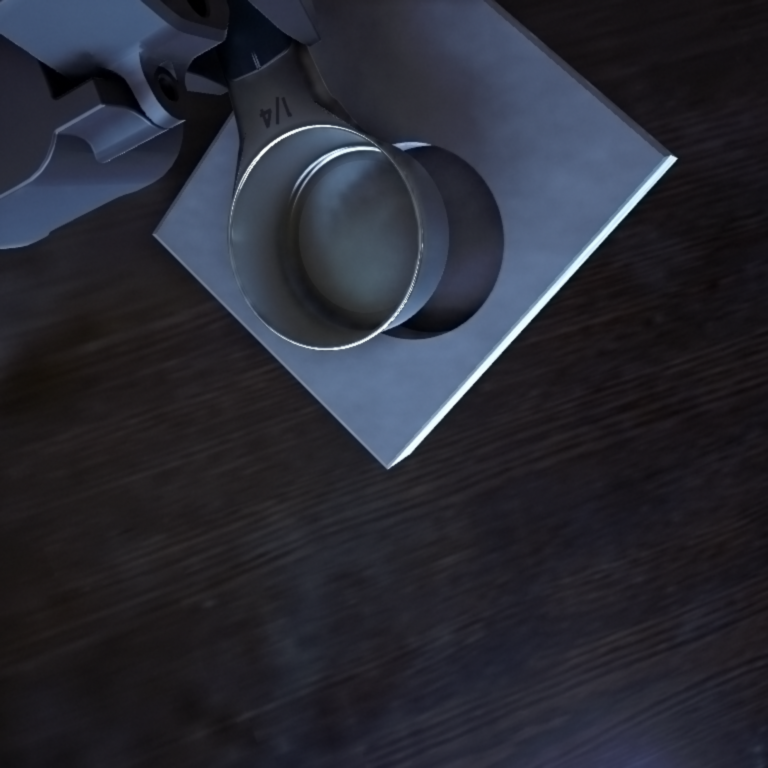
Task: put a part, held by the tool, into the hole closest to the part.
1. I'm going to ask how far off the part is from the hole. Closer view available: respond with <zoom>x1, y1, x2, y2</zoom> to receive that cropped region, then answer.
<zoom>210, 10, 650, 450</zoom>
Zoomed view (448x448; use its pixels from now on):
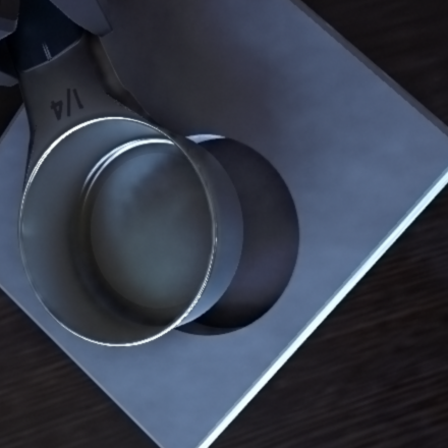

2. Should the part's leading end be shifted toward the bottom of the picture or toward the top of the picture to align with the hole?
Down

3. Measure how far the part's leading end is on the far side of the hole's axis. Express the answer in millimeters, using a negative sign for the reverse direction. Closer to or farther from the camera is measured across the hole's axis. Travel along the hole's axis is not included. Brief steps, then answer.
Leading end at (157, 231), hole at (202, 237)
Gap along the axis ≈ 10.3 mm
Pushed straight in, it lands at (171, 230)
Its miss has a component of 30.7 px further from the camera
Scale that way ≈ 3.18 px/mm
Offset = 30.7 / 3.18 = 9.7 mm
Answer: 9.7

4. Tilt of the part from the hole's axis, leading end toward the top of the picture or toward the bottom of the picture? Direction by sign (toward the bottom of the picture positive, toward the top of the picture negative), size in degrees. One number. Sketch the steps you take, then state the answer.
Leading end at (157, 231)
20 mm back along its center line: (121, 232)
If it were straight, that would be at (126, 234)
The difference has a component of 2.3 px toward the top of the picture
At about 3.83 px/mm, that's 2.3 / 3.83 = 0.6 mm
Its tail end leans asin(0.6 / 20) = 2° that way, so its leading end points toward the bottom of the picture
Answer: 2

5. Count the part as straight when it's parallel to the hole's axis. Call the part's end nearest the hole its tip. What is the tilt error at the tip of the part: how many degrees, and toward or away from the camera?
4° toward the camera

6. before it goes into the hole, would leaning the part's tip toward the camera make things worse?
yes

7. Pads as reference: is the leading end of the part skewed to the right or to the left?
Right

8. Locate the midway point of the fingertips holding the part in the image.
(65, 37)

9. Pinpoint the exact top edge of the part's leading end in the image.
(148, 134)

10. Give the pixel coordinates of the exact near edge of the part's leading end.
(245, 222)

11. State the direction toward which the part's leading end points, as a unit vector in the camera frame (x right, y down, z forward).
[0.45, -0.15, 0.88]

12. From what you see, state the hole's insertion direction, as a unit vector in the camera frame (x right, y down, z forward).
[0.38, -0.18, 0.91]

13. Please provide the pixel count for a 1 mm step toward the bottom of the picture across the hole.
3.5

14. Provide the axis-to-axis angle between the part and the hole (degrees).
4°
